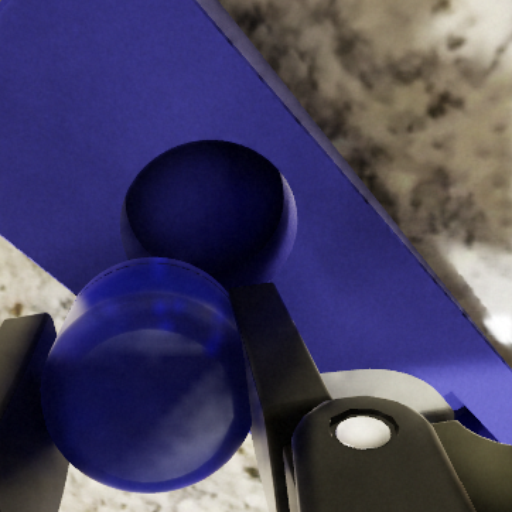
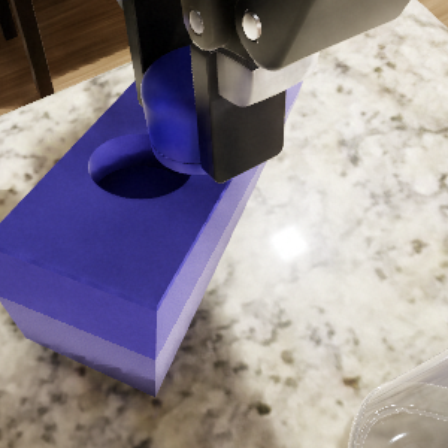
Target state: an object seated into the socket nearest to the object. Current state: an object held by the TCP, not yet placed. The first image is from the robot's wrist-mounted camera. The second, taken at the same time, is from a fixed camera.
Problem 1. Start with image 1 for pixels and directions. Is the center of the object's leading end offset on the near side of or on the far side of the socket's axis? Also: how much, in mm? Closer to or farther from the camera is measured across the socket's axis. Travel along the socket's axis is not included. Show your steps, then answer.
Image 1: leading end at (154, 343), socket at (209, 228)
Image 2: leading end at (204, 137), socket at (140, 164)
Let g be the gap along the axis, d the offset away from image 1's camera, and s the offset to the right in image 1
s ≈ -10.5 mm
In image 1 it looks 17.7 mm out along the axis: 0.39 g + 0.91 d + 0.12 s = 17.7
In image 2 it looks 7.4 mm out along the axis: 0.78 g + 0.23 d + 0.58 s = 7.4
Solving: g = 12.8 mm, d = 15.4 mm
So: 15.4 mm to the far side
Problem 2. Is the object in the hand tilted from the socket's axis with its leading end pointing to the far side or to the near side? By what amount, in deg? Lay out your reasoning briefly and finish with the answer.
If it were straight, the object would be seen about 34° from end-on
It's seen about 23° from end-on
Its rear end leans 34 - 23 = 11° to the near side, so its leading end points to the far side
So: 11 degrees to the far side
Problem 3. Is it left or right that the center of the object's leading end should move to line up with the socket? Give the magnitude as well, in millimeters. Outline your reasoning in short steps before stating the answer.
Leading end at (154, 343), socket at (209, 228)
Gap along the axis ≈ 12.6 mm
Pushed straight in, it lands at (156, 306)
Its miss has a component of 56.7 px left
Scale that way ≈ 5.42 px/mm
Offset = 56.7 / 5.42 = 10.5 mm
So: 10.5 mm right
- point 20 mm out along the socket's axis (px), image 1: (218, 280)
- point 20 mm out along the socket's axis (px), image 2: (140, 107)
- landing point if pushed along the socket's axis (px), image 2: (201, 172)
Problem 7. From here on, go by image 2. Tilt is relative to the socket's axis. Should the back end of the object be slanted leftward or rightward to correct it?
It should be slanted rightward.
